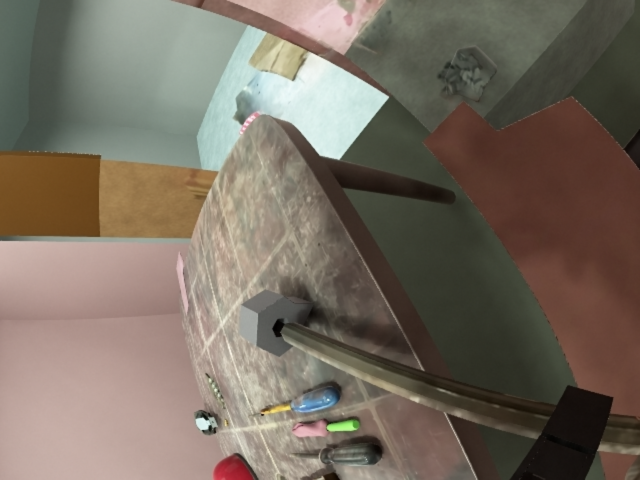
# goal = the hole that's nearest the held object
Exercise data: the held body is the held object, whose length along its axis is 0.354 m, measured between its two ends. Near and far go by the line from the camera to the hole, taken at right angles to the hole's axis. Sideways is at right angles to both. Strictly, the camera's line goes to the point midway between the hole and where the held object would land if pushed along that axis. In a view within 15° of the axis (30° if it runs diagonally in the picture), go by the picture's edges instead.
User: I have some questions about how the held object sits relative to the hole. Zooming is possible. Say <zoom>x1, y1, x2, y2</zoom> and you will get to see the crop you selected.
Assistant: <zoom>250, 280, 350, 380</zoom>
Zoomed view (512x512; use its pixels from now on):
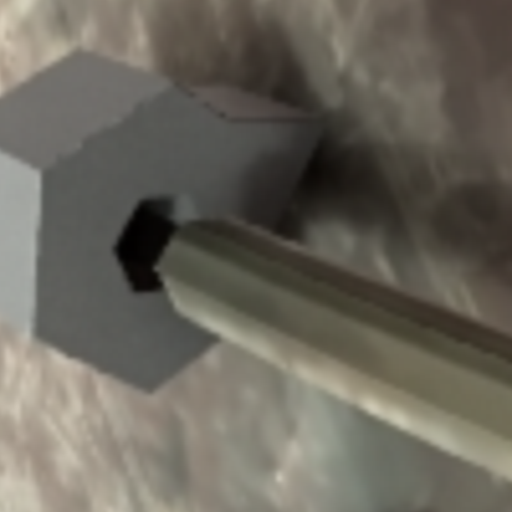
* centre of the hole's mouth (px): [161, 244]
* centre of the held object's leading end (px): [197, 260]
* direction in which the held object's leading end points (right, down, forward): [-0.67, -0.04, 0.74]
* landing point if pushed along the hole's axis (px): [168, 245]
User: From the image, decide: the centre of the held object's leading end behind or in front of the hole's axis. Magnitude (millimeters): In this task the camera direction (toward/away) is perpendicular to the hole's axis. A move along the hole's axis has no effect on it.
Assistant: behind, 1.7 mm
